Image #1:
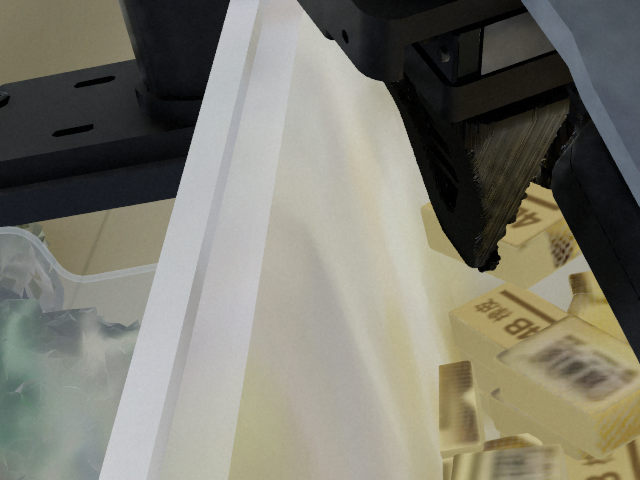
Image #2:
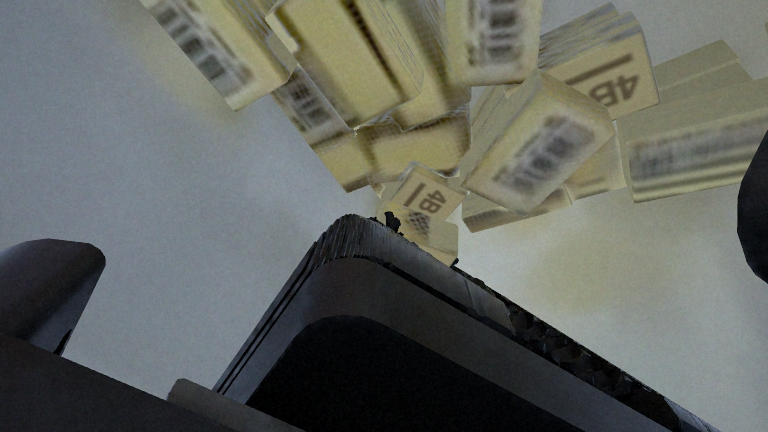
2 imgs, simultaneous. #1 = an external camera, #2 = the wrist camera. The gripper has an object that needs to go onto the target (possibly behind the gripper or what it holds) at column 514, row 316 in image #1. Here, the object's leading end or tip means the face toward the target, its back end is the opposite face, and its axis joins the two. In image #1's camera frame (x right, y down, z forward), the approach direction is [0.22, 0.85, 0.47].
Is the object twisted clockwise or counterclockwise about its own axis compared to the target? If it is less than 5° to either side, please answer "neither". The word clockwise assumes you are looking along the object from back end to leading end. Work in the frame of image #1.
counterclockwise
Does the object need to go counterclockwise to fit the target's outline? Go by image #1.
No
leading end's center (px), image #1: [511, 247]
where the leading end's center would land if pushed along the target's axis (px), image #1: [523, 307]
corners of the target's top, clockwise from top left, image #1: [445, 311], [511, 277], [585, 321], [517, 358]
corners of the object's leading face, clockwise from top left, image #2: [384, 197], [460, 224], [413, 288], [348, 268]
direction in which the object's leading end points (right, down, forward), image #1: [0.23, 0.85, 0.48]
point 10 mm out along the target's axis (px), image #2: [414, 235]
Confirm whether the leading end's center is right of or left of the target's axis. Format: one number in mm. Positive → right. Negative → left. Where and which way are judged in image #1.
+2.3
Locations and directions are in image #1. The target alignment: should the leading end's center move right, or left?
left
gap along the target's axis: 15.5 mm
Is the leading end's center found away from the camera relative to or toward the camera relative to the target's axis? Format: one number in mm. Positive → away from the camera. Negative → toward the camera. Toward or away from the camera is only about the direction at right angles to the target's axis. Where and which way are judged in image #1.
+2.9
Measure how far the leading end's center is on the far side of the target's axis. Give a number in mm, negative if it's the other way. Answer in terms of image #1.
+2.9
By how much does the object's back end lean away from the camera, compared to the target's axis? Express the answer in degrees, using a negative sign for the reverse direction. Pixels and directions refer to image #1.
-1
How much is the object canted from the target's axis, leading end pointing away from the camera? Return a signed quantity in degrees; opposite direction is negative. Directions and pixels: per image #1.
+1
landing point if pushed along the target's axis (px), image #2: [406, 209]
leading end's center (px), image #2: [400, 247]
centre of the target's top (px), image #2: [417, 211]
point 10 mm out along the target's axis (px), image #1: [506, 278]
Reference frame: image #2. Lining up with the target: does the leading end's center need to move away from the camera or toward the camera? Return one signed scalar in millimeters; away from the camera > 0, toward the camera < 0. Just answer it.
+0.2
